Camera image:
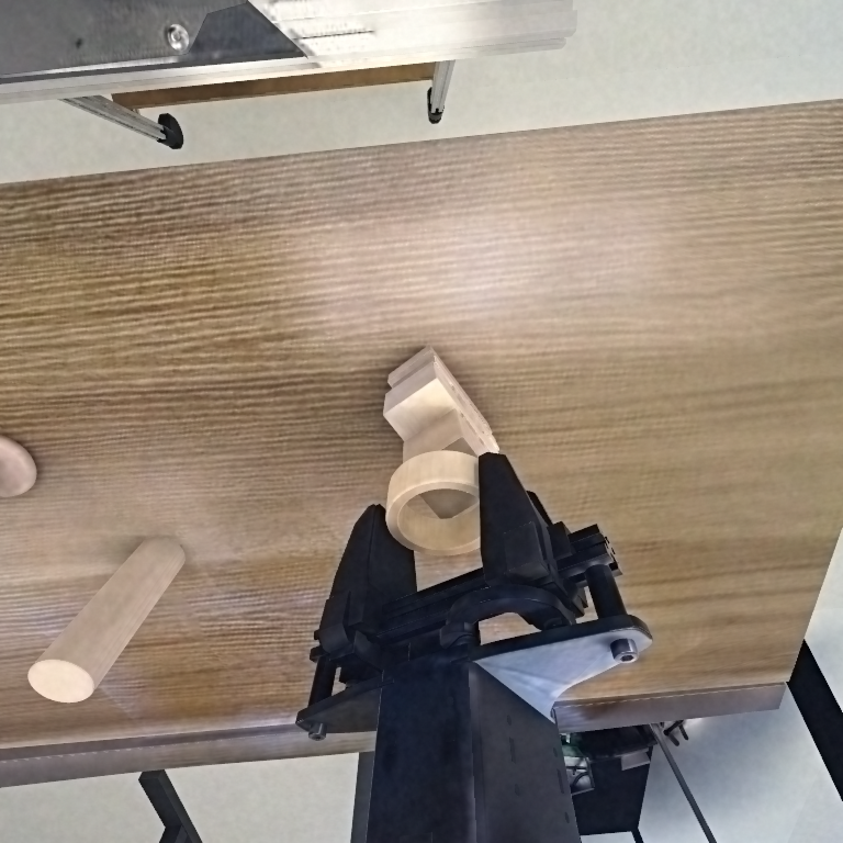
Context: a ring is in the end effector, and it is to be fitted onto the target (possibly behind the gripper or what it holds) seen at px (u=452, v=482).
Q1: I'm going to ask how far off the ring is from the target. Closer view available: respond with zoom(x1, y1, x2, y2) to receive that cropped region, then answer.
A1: zoom(320, 390, 550, 620)
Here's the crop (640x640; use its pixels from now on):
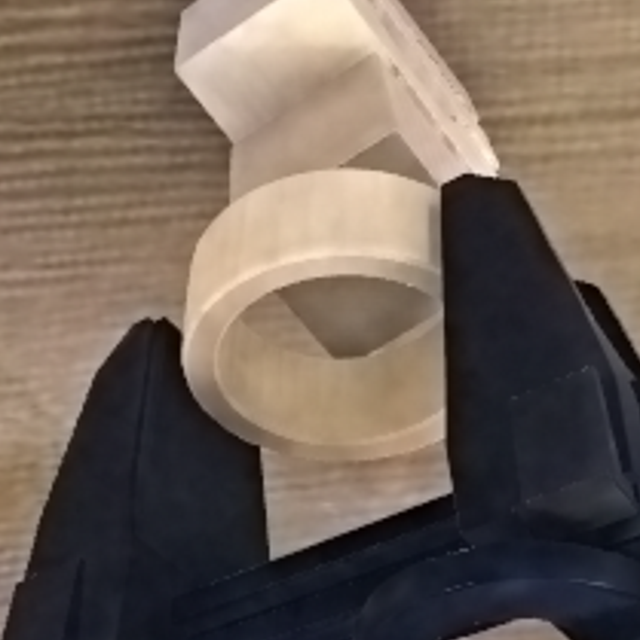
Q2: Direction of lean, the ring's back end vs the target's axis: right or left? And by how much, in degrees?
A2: 5° left
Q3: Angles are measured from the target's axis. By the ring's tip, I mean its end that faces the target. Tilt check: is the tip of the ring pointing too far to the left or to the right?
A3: right
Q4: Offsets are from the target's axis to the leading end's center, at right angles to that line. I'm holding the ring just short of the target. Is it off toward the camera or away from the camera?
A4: It's off toward the camera.
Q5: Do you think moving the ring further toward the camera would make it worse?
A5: Yes
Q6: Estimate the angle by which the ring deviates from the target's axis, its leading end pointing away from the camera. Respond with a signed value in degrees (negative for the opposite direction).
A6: -15
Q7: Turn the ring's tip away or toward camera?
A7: away
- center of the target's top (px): (368,256)
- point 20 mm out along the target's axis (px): (383,336)
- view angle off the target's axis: 31°
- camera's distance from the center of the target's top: 17.1 cm
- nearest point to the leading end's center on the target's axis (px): (373,283)
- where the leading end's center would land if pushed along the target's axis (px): (337,255)
